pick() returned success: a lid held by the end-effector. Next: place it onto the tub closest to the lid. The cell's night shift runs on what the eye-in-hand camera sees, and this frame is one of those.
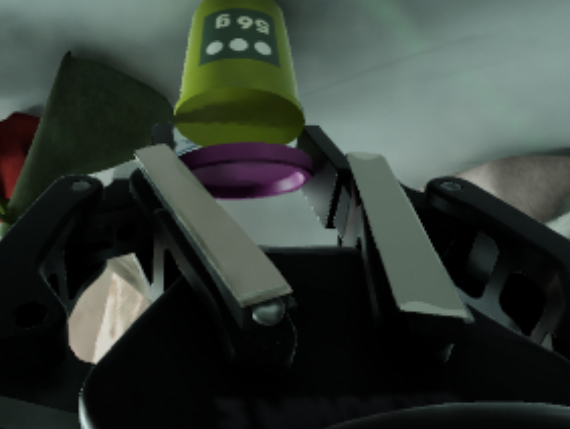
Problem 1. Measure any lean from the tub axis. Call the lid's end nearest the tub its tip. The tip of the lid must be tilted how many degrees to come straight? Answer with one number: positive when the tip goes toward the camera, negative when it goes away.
-8°

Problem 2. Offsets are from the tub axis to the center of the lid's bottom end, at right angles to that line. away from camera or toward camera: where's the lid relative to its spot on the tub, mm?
away from camera, 5.8 mm

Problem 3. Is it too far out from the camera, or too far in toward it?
Too far out from the camera, 5.8 mm.

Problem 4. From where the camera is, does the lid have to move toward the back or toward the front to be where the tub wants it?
front

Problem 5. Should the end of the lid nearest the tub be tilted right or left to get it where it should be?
right

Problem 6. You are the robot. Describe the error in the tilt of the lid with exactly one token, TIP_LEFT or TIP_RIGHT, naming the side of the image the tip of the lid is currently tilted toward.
TIP_LEFT
